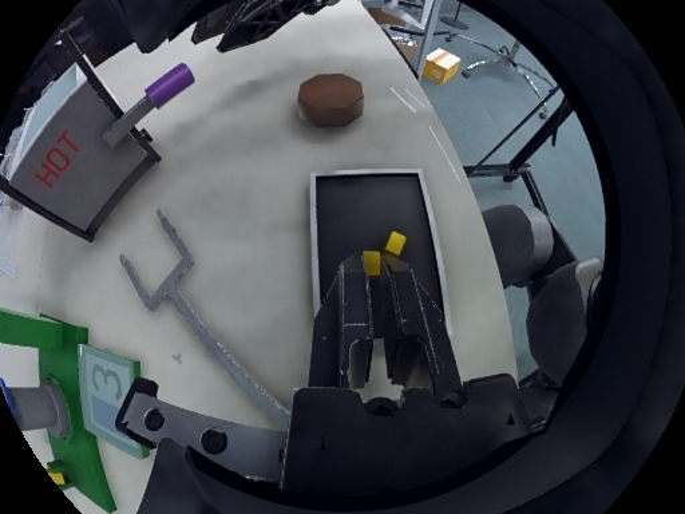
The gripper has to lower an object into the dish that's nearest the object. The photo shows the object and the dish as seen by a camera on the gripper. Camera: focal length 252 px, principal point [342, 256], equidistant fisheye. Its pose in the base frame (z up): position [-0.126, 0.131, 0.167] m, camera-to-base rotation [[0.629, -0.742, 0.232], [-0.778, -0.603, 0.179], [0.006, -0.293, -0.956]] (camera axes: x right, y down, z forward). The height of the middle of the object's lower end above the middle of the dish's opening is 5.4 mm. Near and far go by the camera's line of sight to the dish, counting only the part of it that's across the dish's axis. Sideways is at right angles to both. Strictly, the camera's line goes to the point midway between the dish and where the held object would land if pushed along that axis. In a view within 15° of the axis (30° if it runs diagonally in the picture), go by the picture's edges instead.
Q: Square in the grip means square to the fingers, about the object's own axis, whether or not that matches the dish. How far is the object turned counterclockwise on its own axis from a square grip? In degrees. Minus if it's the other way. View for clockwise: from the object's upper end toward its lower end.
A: 0
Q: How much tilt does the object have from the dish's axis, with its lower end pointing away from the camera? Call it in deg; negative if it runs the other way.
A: 6
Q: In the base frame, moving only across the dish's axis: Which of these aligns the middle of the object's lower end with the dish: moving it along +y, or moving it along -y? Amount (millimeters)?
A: +y, 3.5 mm
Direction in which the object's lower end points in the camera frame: [0.04, 0.20, 0.98]
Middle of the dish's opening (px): [378, 246]
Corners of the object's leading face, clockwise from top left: [361, 254], [378, 254], [379, 279], [361, 279]
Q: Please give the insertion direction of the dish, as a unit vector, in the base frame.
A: [0.00, 0.00, -1.00]
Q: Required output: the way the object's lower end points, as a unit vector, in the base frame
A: [0.11, 0.03, -0.99]
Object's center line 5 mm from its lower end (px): [371, 265]
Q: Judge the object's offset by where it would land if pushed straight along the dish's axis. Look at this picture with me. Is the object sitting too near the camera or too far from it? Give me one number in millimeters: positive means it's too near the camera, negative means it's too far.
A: +12.3 mm
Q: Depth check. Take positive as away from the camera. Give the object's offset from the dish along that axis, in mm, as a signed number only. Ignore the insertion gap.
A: -12.3
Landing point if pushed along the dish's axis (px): [369, 269]
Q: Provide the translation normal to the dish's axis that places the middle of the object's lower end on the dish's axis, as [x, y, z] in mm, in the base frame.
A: [11.8, 3.5, 0.0]
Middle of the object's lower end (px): [370, 266]
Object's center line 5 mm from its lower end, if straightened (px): [371, 263]
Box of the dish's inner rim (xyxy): [314, 172, 447, 343]
